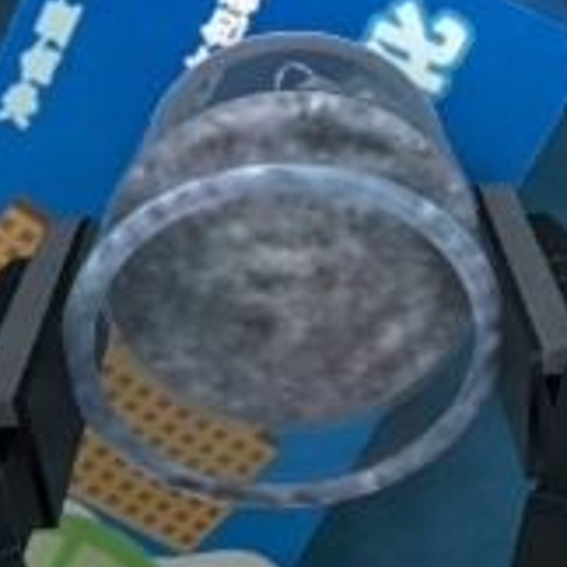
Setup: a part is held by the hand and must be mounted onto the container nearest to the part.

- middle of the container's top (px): (294, 267)
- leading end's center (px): (287, 321)
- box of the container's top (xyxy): [97, 86, 487, 428]
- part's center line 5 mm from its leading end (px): (287, 347)
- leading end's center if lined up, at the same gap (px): (294, 296)
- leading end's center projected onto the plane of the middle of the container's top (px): (288, 290)

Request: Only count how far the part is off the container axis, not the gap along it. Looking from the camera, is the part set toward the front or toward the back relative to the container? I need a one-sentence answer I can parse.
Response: It is set toward the back.

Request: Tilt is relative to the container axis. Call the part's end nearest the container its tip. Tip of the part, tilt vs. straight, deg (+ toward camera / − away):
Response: 6.8°
